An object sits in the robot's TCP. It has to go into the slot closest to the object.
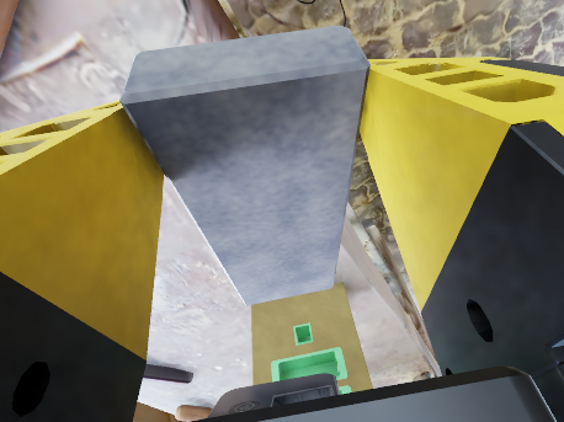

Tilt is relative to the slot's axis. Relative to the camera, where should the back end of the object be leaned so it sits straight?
Away from the camera
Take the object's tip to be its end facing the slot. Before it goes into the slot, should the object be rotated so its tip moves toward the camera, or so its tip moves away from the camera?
It should be rotated so its tip moves toward the camera.
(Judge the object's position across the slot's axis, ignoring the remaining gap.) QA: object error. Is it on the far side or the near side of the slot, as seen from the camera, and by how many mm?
Near side, 7.4 mm
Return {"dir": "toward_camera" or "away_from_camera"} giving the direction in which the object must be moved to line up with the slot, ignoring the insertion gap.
{"dir": "away_from_camera"}
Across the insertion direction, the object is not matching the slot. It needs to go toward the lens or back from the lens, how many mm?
Back from the lens, 7.4 mm.
